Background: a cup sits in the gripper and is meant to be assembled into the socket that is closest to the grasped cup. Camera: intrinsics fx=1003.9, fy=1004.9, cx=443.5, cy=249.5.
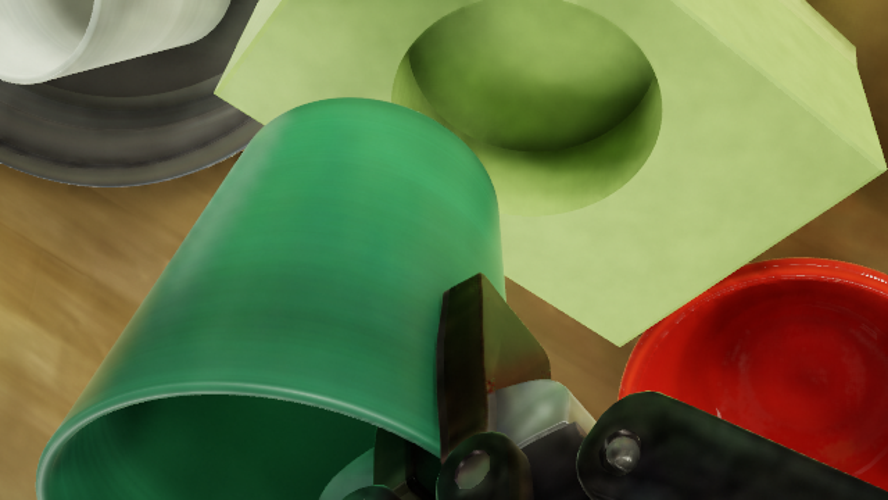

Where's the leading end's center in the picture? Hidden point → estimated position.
[368, 203]
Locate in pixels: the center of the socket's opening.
[524, 116]
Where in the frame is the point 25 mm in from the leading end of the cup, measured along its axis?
[347, 284]
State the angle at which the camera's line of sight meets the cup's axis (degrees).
41
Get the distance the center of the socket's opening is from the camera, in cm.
23.6 cm
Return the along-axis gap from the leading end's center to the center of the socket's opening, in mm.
32.2
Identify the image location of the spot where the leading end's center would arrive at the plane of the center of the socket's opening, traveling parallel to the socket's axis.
[392, 112]
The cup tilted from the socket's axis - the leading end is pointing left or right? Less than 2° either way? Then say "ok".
ok
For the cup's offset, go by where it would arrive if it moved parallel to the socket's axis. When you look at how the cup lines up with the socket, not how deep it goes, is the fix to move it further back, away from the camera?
No
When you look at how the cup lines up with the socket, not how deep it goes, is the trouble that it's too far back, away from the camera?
Yes
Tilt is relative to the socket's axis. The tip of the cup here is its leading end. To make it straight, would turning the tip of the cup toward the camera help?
Yes
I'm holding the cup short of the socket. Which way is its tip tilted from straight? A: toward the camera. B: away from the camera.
B
